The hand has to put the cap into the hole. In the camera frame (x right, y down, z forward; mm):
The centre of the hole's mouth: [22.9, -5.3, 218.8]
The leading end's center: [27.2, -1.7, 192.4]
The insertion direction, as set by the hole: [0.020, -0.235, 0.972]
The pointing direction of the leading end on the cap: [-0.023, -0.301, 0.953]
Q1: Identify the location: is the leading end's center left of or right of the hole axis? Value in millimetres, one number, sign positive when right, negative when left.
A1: 4.8
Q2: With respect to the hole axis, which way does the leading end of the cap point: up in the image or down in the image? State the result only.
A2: up
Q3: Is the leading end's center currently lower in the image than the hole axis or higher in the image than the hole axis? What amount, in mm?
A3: higher, 2.7 mm
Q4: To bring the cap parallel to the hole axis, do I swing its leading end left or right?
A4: right
